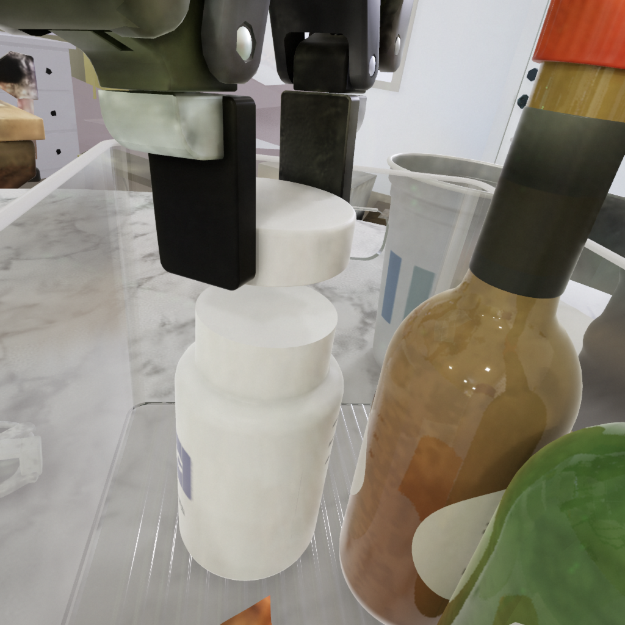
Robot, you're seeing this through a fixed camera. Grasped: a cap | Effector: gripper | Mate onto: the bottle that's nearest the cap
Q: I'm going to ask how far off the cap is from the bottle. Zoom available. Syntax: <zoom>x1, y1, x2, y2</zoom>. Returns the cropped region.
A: <zoom>80, 100, 410, 430</zoom>
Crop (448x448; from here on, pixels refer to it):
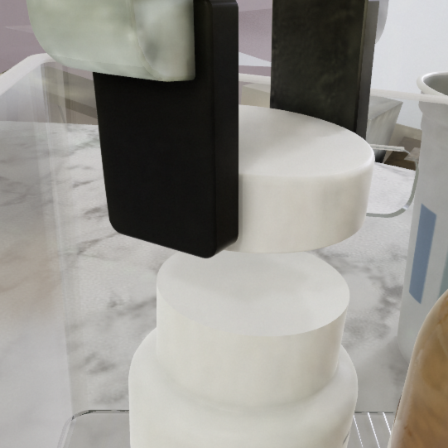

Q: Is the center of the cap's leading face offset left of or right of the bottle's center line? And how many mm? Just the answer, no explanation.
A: left, 2.8 mm

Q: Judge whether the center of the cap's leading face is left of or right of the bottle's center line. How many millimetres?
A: left, 2.8 mm

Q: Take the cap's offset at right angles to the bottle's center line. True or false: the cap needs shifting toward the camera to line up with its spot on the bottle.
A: True

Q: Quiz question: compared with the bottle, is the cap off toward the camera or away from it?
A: Away from it
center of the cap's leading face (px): [249, 201]
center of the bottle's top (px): [255, 281]
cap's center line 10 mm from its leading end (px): [253, 153]
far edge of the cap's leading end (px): [254, 163]
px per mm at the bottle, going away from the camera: 2.3
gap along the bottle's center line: 17.0 mm
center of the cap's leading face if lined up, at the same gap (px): [263, 206]
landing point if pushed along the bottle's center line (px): [243, 275]
